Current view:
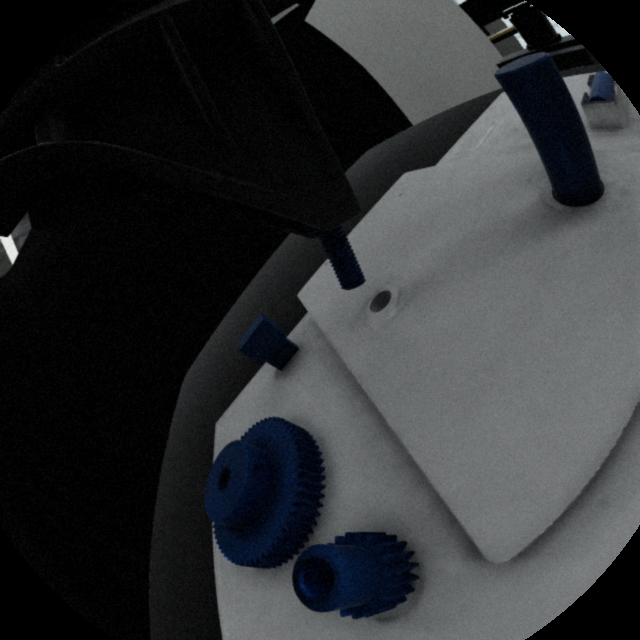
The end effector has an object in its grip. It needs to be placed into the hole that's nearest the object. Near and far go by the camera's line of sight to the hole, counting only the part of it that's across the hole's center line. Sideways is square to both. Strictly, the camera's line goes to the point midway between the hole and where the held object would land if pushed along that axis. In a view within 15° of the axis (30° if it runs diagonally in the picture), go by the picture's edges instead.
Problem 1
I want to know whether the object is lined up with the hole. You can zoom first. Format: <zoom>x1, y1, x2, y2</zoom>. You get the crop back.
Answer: <zoom>260, 190, 400, 330</zoom>
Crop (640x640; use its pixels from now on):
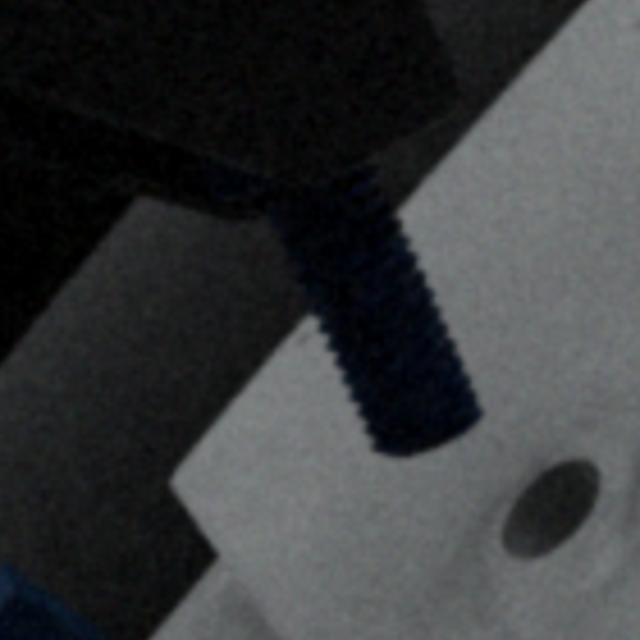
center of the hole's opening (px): (549, 507)
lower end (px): (429, 432)
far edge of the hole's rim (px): (526, 486)
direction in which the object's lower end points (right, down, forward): [0.42, 0.83, 0.37]
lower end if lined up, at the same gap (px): (450, 412)
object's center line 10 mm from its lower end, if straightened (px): (327, 338)
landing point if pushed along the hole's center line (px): (528, 526)
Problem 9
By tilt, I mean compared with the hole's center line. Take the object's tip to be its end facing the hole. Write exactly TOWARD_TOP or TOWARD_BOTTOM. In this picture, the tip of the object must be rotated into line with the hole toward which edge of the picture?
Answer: TOWARD_TOP
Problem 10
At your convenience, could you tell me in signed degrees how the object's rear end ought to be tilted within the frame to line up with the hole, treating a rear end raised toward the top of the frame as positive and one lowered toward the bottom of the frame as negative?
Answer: -22°
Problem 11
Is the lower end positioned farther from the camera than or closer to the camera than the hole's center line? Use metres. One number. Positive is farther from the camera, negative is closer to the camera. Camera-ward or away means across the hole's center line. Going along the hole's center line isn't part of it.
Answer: 0.0002
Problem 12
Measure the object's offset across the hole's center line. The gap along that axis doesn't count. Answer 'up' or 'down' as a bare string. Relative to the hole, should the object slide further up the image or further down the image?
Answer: up
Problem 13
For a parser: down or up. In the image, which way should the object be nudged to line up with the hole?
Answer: up
